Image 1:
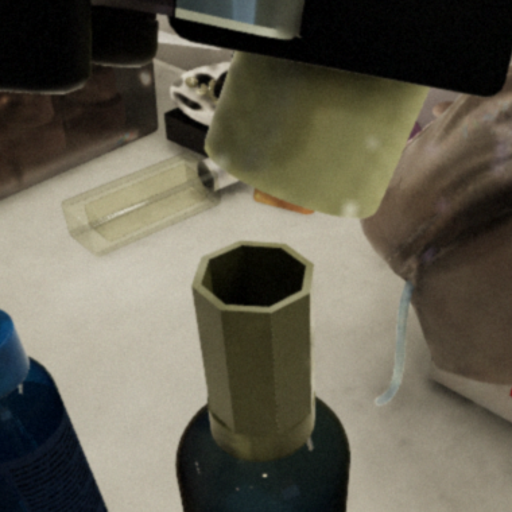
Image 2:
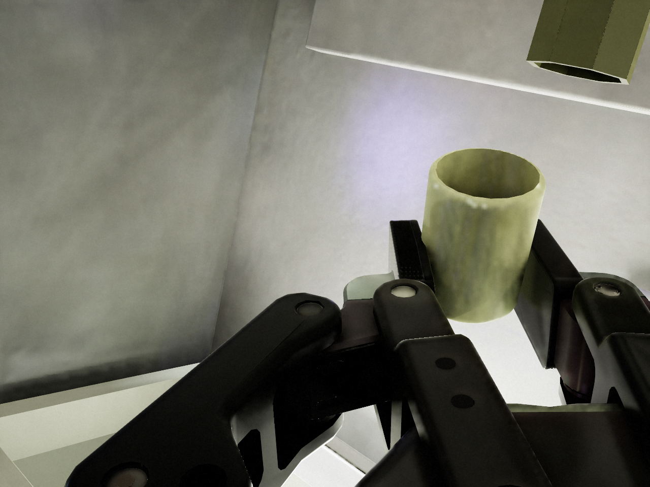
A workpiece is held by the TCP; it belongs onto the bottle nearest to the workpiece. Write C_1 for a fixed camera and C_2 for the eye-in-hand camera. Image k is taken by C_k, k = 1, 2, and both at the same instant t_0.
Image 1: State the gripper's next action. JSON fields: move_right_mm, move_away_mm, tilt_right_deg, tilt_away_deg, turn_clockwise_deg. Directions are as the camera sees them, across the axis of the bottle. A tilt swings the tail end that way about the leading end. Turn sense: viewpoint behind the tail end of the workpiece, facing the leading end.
{"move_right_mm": -6.3, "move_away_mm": 9.9, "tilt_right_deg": -21, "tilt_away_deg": -17, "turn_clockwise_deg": 0}
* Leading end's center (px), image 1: (291, 184)
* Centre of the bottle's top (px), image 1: (254, 275)
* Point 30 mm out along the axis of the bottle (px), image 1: (241, 109)
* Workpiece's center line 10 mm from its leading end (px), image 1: (314, 116)
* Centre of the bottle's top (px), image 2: (577, 72)
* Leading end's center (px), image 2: (487, 171)
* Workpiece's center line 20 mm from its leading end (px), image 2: (476, 246)
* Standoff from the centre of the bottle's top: 23.7 mm
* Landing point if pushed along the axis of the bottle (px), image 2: (519, 61)
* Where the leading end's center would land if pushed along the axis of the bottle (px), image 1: (295, 310)
